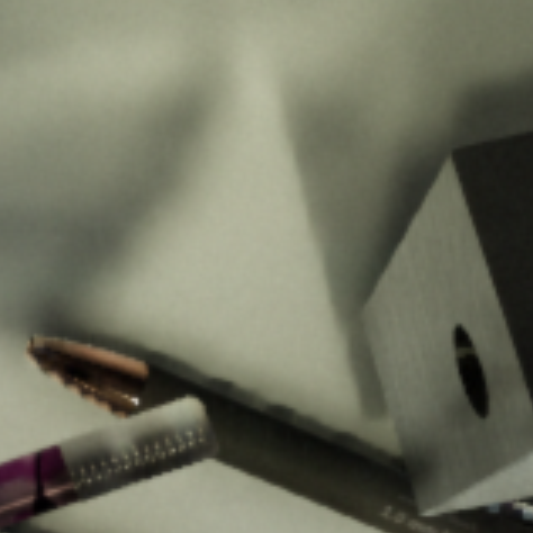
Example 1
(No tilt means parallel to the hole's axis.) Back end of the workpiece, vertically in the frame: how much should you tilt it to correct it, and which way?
8°, up

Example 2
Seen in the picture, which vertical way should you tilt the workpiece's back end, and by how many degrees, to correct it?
Up, 8°

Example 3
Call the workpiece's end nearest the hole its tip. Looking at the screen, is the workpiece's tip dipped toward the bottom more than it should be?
No
